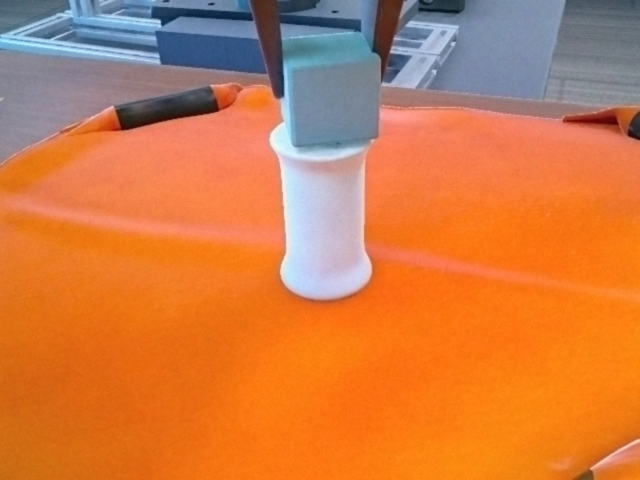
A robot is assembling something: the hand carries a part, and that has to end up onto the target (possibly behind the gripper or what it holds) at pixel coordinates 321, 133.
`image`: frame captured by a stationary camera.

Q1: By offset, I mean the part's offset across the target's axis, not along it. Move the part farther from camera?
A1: No
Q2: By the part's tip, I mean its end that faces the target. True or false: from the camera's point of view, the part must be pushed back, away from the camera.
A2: False
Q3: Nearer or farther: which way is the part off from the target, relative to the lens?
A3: Farther
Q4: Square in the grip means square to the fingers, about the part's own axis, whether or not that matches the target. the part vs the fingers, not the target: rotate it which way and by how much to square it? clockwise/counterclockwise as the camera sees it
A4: clockwise, 5°
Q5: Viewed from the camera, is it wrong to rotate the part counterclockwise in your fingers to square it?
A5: Yes
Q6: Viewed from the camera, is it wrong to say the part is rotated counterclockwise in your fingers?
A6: No
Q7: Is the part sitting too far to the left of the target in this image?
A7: No
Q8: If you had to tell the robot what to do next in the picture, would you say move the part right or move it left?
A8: I'd say move it left.
